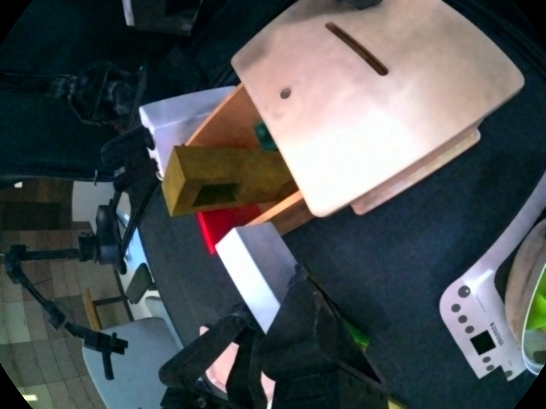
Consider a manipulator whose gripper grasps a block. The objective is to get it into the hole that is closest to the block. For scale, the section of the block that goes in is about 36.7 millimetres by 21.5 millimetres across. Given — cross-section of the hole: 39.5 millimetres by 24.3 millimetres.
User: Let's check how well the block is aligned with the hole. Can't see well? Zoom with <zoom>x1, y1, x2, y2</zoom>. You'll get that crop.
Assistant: <zoom>150, 150, 330, 330</zoom>
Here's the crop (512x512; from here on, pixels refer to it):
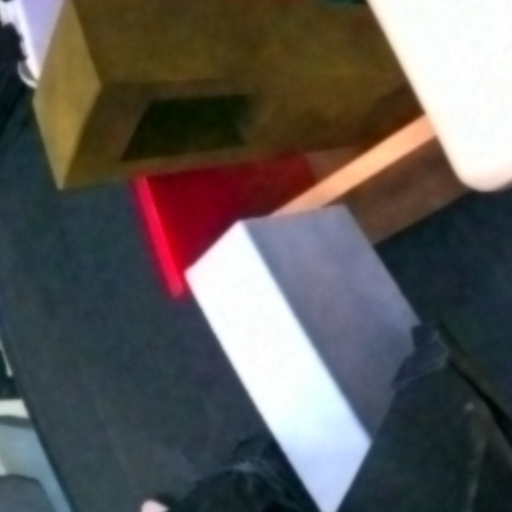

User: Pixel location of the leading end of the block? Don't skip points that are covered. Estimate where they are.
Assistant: (268, 236)

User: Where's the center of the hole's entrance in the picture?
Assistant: (204, 126)

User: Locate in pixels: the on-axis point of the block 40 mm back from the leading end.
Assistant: (362, 394)

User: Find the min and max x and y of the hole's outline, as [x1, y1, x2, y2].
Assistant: [118, 91, 288, 162]

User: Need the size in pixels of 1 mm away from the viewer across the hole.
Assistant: 1.9

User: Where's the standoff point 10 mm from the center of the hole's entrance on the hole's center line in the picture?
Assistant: (219, 159)

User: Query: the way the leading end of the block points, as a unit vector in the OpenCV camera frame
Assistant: [-0.52, -0.79, 0.32]

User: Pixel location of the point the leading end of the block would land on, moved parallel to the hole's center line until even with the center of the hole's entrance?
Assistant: (208, 114)

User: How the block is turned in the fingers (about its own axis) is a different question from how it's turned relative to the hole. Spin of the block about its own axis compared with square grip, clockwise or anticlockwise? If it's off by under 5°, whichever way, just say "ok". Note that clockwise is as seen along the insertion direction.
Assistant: Anticlockwise

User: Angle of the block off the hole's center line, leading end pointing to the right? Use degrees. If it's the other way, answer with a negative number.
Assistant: -3

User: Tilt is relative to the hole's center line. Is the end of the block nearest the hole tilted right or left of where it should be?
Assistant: left

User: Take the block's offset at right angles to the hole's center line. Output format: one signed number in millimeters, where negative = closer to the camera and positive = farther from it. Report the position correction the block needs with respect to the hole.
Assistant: 4.7

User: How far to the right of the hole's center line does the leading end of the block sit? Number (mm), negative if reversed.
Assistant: 2.1

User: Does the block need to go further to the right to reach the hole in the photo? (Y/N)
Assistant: N

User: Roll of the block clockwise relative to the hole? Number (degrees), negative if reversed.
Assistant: 12

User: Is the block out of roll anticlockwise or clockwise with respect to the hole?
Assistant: Clockwise
